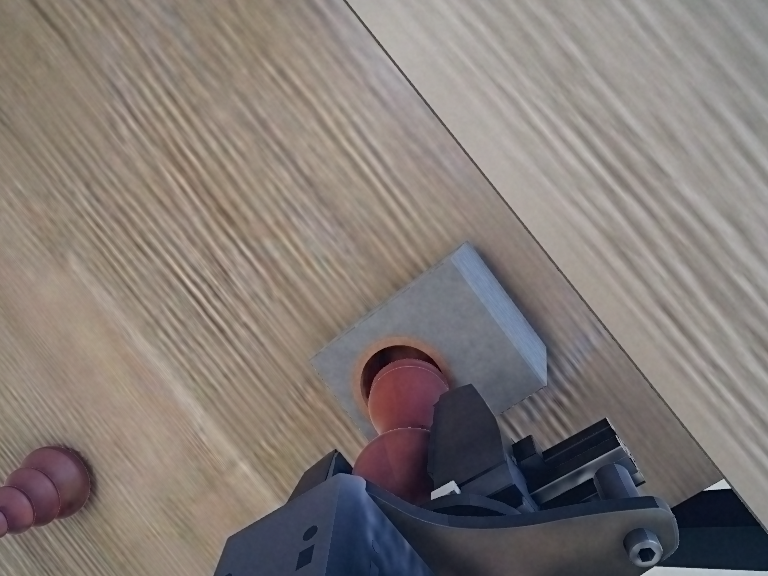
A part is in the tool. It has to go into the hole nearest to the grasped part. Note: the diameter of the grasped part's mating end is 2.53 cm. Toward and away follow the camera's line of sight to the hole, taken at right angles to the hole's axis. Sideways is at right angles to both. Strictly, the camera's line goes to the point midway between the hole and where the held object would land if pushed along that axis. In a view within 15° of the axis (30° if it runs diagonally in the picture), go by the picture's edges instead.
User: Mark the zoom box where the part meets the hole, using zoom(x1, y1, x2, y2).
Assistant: zoom(270, 330, 500, 560)
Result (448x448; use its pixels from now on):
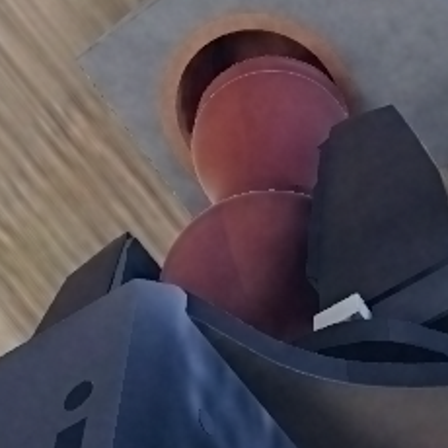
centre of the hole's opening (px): [257, 111]
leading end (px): [272, 123]
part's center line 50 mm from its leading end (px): [275, 314]
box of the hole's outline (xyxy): [176, 29, 341, 191]
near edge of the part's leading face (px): [309, 62]
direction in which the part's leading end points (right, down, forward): [0.03, -0.33, 0.94]
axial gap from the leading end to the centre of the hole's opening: 4 mm
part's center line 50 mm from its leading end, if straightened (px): [195, 256]
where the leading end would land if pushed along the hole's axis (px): [277, 114]

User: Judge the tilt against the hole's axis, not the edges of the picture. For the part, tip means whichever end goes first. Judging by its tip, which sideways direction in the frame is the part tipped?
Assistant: Left

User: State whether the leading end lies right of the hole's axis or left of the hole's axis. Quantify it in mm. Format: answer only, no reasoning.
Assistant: right, 3 mm

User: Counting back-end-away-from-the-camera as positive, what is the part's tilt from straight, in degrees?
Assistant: 2 degrees

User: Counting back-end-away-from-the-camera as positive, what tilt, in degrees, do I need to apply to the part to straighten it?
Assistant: -2 degrees
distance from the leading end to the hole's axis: 3 mm
